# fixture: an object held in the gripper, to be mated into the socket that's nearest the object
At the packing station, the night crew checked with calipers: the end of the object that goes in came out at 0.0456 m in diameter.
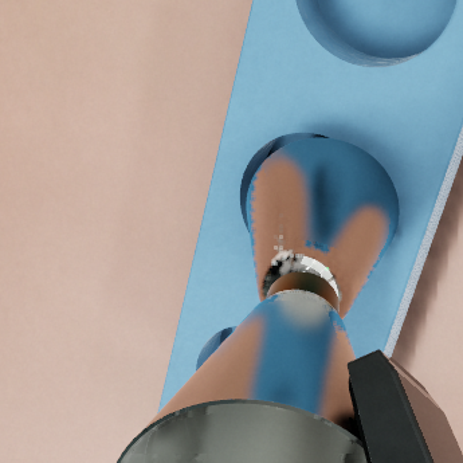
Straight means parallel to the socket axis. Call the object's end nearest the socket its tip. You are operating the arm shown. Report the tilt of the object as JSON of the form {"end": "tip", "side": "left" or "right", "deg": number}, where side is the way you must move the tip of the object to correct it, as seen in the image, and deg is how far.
{"end": "tip", "side": "right", "deg": 15}
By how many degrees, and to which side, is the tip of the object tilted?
15° to the left
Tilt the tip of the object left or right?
Right
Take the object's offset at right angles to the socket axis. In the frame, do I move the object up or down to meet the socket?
down
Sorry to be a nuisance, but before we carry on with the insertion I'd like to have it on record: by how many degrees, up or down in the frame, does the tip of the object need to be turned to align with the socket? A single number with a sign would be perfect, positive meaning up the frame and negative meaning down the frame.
-4°
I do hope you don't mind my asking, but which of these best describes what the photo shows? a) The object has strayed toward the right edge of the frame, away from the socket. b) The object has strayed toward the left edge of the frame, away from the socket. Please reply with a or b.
a
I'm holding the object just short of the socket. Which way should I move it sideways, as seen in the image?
Left.
